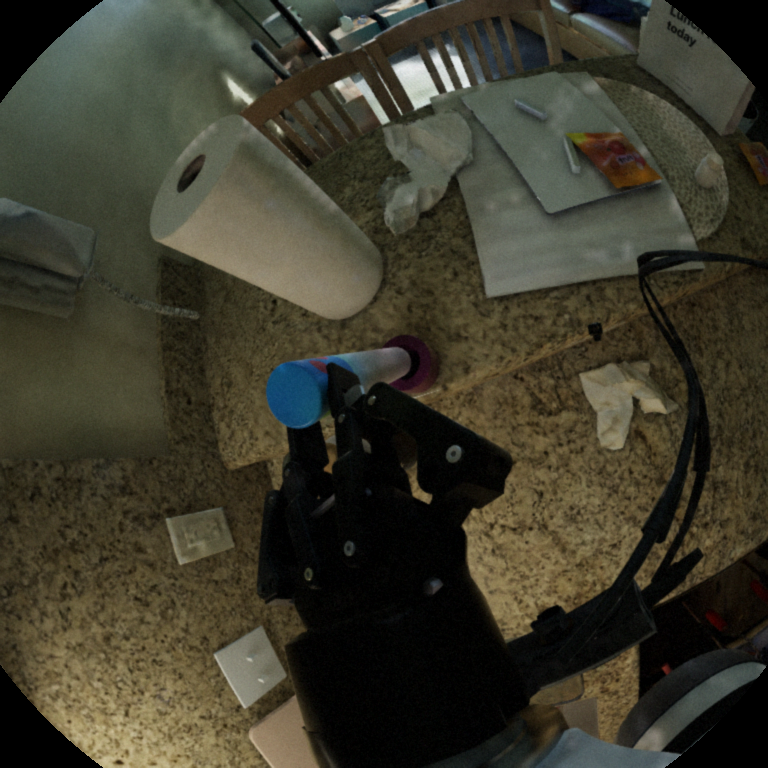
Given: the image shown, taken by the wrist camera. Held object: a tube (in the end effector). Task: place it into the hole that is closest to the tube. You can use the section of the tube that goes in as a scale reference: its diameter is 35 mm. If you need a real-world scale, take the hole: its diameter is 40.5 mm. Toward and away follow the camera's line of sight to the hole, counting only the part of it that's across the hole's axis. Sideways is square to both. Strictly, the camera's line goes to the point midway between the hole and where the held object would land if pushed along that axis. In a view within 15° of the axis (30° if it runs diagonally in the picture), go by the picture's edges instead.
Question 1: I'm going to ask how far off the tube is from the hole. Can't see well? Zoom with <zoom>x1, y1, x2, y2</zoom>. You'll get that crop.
<zoom>330, 310, 440, 420</zoom>
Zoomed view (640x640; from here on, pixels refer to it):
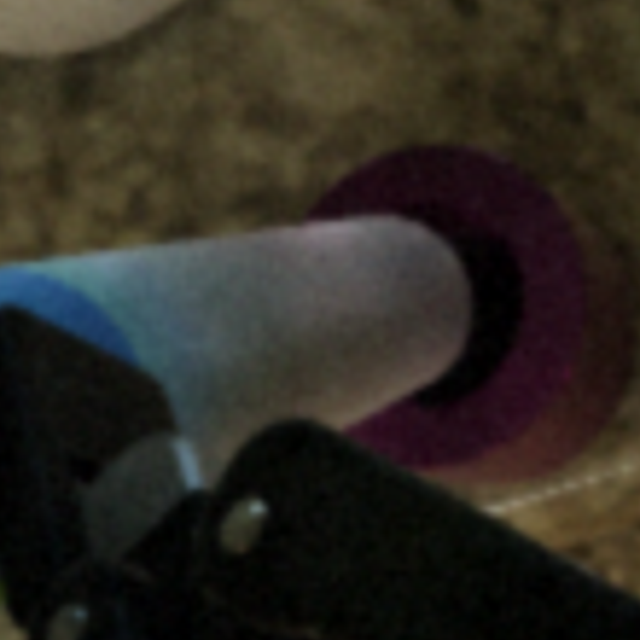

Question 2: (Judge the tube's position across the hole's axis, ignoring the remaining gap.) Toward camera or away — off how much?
5.2 mm away from the camera.

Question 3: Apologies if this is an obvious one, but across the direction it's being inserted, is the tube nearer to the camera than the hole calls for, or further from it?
further

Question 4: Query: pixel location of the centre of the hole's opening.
(424, 304)

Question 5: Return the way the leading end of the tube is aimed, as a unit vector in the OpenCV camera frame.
[0.28, -0.15, 0.95]

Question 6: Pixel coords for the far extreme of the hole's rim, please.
(338, 265)

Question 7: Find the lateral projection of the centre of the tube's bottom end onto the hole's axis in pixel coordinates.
(416, 300)

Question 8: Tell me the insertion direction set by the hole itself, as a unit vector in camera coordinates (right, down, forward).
[0.39, 0.10, 0.92]

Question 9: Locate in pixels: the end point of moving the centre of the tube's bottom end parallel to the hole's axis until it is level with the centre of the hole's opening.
(395, 309)

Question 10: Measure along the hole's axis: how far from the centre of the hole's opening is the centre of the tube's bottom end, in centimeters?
Hard to tell at this size: probably 0.00 to 2.50 cm. A closer look would settle it.

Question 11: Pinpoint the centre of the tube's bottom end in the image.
(386, 305)

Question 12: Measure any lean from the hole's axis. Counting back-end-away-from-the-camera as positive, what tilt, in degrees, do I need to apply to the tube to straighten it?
11.9 degrees

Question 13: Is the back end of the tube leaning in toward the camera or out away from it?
toward

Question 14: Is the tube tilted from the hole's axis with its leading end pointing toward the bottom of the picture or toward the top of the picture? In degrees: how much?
Up, 10.4 degrees

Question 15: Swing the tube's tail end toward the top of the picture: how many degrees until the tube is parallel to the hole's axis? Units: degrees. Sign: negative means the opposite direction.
10.4

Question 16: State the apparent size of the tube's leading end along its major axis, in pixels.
178 px

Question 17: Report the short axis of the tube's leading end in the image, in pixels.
169 px
